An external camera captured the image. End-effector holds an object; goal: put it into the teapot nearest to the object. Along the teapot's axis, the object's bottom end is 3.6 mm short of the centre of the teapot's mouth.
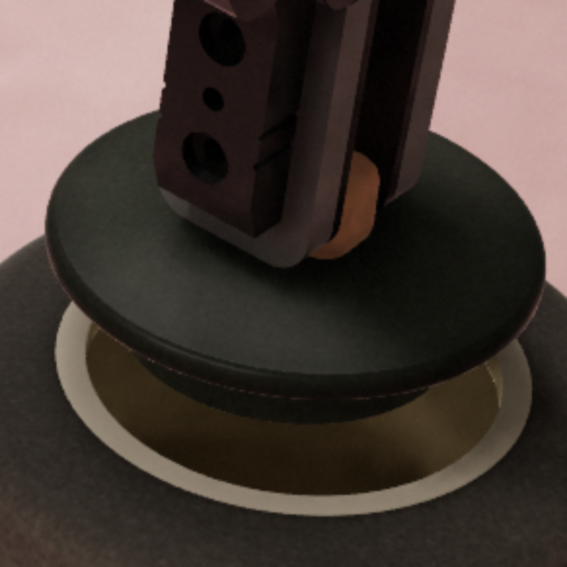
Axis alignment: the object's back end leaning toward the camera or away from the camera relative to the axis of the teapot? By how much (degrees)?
0 deg
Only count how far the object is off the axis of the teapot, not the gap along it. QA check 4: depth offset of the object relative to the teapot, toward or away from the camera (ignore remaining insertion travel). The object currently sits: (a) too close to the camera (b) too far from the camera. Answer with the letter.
b
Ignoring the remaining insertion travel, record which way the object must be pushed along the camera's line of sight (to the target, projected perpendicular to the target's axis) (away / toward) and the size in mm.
Toward, 3.7 mm
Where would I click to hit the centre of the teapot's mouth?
(294, 363)
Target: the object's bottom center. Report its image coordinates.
(286, 320)
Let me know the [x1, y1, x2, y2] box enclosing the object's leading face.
[114, 221, 458, 426]
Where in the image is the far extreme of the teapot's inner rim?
(309, 244)
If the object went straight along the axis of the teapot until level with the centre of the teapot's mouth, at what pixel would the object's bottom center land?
(283, 344)
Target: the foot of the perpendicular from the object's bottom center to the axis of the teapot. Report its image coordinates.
(297, 339)
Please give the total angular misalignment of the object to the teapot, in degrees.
0 deg
